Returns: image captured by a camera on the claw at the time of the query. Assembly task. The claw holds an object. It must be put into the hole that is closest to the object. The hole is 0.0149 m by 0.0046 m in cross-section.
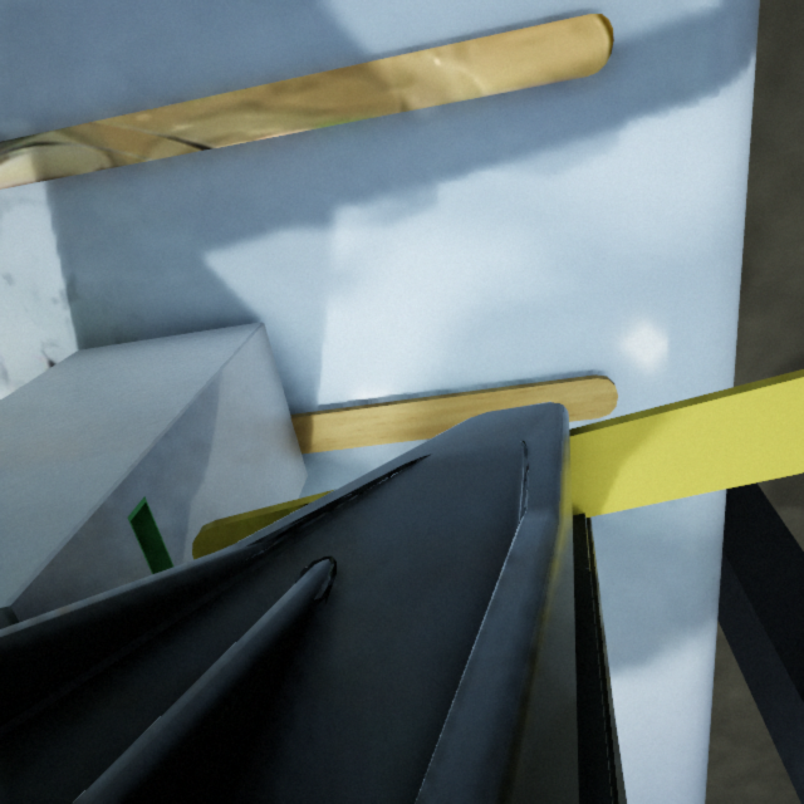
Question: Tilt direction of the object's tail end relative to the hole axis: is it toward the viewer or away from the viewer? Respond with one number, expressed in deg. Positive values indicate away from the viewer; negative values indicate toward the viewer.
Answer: -4
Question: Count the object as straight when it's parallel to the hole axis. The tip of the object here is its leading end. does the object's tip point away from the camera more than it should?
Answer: yes
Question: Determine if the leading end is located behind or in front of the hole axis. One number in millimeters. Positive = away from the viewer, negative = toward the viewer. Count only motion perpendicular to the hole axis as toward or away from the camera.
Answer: 5.1
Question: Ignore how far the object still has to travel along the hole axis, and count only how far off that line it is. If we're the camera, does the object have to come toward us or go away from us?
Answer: toward us
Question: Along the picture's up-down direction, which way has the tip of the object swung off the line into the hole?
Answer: Downward
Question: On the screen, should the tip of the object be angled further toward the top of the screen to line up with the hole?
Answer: Yes
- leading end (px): x=199, y=563
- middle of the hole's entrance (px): x=156, y=554
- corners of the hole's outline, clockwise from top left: x=145, y=501, x=180, y=584, x=167, y=606, x=130, y=521
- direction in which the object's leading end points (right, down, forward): [-0.95, 0.26, 0.20]
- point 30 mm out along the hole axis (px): x=362, y=534
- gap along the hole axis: 3.7 mm
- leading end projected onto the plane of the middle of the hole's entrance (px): x=175, y=565
